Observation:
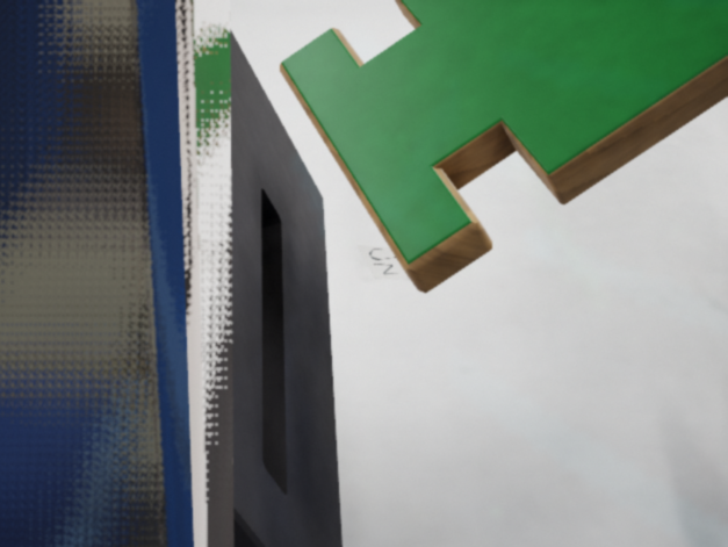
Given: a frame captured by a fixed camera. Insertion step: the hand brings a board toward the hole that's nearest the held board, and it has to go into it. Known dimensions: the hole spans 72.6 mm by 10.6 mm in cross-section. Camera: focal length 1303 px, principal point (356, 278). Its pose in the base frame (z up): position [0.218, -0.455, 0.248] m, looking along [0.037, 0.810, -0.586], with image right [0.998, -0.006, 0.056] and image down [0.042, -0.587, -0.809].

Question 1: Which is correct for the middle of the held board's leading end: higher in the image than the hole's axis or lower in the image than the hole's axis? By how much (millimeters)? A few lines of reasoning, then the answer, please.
Leading end at (341, 169), hole at (273, 328)
Gap along the axis ≈ 26.1 mm
Pushed straight in, it lands at (206, 214)
Its miss has a component of 128.5 px up in the image
Scale that way ≈ 5.36 px/mm
Offset = 128.5 / 5.36 = 24.0 mm
Answer: Higher, 24.0 mm
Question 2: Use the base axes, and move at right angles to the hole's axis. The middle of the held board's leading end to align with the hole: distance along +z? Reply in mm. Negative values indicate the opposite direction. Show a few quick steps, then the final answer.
Move down in the image ≈ 24.0 mm, along [0.34, -0.54, -0.77]
Move farther from the camera ≈ 17.7 mm, along [0.23, 0.84, -0.48]
z: 24.0 × -0.77 + 17.7 × -0.48 = -27.0 mm
Answer: -27.0
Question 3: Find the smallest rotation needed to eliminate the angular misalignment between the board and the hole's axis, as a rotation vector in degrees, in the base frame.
[7, 9, -15]
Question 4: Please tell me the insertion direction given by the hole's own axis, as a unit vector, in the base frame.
[-0.91, 0.01, -0.41]
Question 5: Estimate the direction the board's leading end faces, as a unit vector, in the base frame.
[-0.80, -0.27, -0.53]
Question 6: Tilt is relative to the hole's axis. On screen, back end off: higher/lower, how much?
Higher, 16°
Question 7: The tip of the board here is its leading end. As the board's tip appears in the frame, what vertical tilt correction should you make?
Tip tilted up
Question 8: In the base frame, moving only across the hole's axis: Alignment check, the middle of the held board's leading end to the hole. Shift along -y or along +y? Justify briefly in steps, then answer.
Move down in the image ≈ 24.0 mm, along [0.34, -0.54, -0.77]
Move farther from the camera ≈ 17.7 mm, along [0.23, 0.84, -0.48]
y: 24.0 × -0.54 + 17.7 × 0.84 = 1.9 mm
Answer: +y
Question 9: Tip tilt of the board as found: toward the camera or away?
As found, the tip is tilted 9° toward the camera.
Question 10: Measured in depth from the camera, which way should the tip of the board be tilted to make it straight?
Away from the camera
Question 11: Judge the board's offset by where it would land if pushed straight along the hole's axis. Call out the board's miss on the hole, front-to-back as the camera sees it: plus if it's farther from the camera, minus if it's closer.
-17.7 mm
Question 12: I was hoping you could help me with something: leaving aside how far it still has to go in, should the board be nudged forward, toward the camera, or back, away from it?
back
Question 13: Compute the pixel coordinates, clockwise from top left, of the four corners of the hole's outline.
(261, 185), (281, 219), (287, 497), (262, 465)
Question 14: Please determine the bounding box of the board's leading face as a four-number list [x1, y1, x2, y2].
[277, 67, 421, 296]
